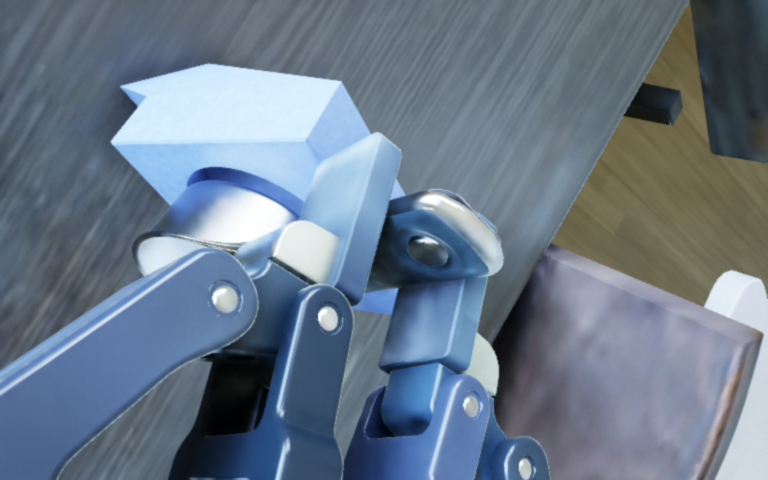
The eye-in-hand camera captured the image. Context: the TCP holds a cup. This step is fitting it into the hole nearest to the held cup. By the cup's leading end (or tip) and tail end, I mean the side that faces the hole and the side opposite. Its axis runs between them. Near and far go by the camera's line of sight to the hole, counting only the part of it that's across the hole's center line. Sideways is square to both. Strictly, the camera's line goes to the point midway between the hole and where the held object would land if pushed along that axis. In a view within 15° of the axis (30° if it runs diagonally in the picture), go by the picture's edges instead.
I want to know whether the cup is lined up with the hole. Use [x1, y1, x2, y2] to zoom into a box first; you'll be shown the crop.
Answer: [140, 120, 430, 410]
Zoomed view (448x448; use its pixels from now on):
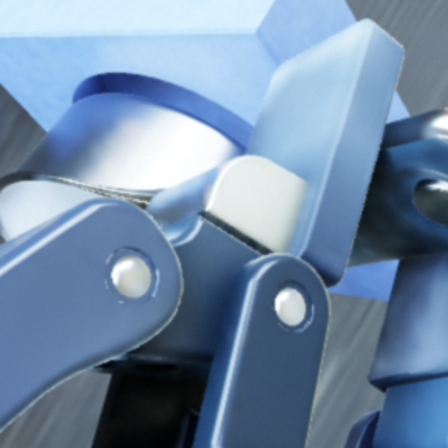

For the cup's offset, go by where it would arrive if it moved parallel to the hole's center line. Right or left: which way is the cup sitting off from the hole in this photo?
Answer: left

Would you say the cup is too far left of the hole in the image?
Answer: Yes

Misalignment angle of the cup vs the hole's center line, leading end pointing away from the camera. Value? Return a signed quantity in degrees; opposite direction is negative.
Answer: +2

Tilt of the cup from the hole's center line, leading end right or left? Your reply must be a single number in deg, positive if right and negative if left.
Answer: 0

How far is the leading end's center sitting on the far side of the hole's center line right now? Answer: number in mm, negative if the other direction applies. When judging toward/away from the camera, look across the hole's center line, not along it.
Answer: +3.0

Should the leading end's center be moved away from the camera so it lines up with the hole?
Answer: no

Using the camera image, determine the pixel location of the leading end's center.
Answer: (182, 176)

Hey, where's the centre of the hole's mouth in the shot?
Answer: (193, 164)

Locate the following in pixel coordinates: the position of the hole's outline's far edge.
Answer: (167, 209)

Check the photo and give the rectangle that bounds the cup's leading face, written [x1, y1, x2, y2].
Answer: [68, 88, 298, 251]

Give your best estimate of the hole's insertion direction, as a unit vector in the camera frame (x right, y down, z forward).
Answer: [0.38, -0.79, 0.49]

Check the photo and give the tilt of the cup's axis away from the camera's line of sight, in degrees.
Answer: 63

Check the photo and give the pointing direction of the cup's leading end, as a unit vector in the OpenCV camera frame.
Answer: [0.36, -0.77, 0.52]

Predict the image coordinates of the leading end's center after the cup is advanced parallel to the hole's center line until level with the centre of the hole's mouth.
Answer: (187, 168)
